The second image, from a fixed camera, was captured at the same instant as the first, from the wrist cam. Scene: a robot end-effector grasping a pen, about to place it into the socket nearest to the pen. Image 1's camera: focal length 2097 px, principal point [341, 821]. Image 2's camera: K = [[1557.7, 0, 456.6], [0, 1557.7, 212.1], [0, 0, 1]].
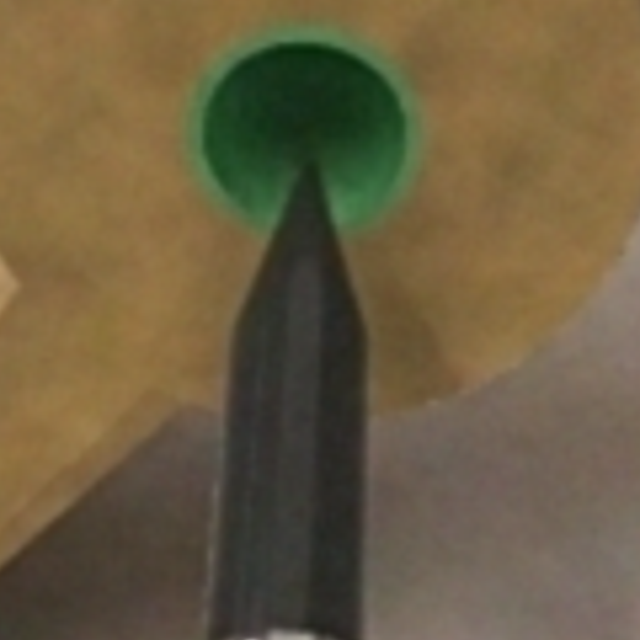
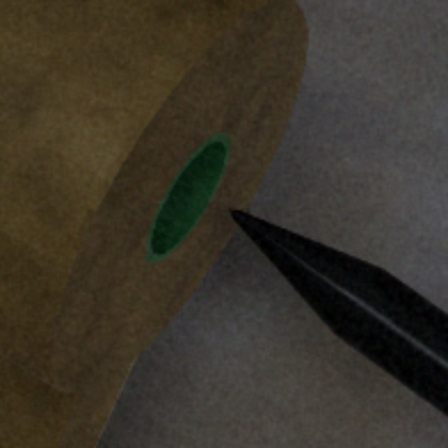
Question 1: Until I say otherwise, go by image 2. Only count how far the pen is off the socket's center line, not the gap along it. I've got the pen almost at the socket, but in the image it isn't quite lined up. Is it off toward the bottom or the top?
top
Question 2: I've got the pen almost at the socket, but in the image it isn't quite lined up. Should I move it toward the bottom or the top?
bottom
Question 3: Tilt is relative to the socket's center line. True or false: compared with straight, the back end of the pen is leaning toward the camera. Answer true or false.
false
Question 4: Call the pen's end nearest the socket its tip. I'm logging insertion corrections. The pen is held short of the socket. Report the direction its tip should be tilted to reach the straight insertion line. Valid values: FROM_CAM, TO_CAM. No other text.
FROM_CAM
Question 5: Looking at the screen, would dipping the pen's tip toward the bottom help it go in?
Yes
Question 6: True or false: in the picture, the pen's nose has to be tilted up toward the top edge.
False
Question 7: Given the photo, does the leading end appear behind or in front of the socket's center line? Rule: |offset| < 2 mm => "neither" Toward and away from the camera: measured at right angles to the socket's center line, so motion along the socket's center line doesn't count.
neither
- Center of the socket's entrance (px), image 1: [304, 138]
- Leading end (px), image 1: [309, 154]
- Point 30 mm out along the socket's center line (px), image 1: [288, 427]
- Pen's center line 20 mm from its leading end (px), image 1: [297, 399]
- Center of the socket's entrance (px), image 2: [189, 198]
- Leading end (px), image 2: [229, 209]
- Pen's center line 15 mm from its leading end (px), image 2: [350, 296]
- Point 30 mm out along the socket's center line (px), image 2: [442, 345]
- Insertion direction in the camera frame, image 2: [-0.86, -0.49, 0.14]
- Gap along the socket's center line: 5 mm
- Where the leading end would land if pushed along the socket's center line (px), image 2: [191, 187]
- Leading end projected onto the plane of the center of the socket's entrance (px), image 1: [311, 116]
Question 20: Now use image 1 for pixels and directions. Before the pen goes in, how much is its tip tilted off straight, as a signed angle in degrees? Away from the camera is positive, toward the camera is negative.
-12°
